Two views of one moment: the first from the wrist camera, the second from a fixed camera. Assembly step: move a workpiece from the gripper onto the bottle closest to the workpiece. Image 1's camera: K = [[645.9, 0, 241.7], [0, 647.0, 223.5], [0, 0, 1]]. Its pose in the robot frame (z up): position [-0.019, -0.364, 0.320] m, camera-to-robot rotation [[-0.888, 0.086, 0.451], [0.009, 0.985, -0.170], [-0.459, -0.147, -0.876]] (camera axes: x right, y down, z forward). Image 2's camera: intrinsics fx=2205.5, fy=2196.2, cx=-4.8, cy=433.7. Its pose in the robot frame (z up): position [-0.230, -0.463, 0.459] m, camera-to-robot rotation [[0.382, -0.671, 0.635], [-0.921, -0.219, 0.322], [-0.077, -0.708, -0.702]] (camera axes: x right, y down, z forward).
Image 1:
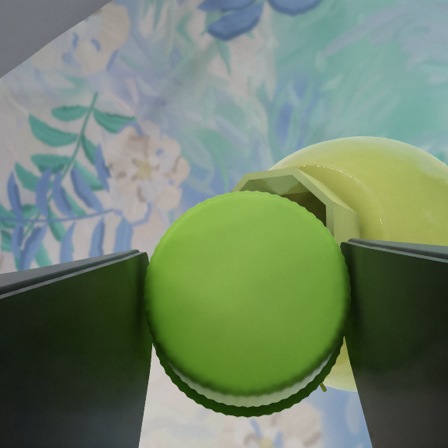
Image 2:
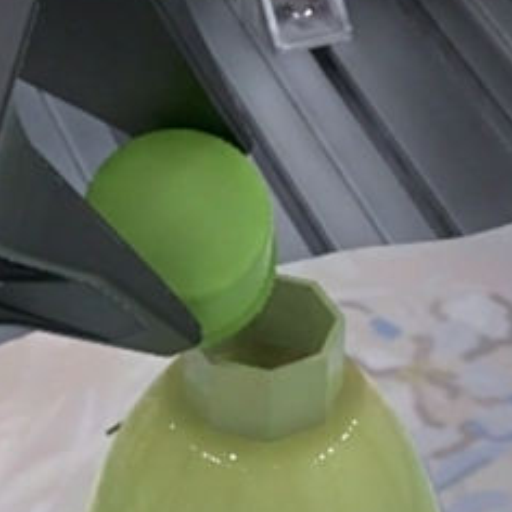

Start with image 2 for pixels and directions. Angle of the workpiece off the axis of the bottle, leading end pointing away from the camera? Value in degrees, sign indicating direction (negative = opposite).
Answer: 28

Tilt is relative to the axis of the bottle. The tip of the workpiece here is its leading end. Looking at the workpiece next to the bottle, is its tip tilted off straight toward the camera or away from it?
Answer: Its tip is tilted off away from the camera.

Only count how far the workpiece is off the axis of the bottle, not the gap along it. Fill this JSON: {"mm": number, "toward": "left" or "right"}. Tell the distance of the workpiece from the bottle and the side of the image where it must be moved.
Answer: {"mm": 14.3, "toward": "right"}

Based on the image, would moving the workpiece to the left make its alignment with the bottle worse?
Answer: Yes

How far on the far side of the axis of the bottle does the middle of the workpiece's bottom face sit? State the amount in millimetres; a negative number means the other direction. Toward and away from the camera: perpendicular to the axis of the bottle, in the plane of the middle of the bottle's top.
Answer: 4.5

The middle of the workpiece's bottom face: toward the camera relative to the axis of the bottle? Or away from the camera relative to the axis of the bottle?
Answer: away
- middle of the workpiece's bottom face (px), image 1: (247, 315)
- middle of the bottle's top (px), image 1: (270, 235)
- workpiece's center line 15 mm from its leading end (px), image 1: (247, 294)
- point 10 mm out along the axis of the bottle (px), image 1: (246, 227)
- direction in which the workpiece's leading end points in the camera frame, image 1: [0.01, 0.33, 0.94]
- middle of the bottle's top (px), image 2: (263, 322)
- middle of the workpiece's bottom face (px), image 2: (176, 257)
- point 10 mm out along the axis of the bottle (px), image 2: (264, 276)
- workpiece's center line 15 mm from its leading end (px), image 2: (175, 223)
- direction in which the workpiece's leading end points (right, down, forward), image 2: [0.08, 0.29, 0.95]
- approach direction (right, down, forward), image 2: [0.08, 0.71, 0.70]
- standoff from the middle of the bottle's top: 10.5 mm
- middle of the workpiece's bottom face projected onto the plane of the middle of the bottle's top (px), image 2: (177, 305)
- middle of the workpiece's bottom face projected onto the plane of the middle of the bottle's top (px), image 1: (273, 316)
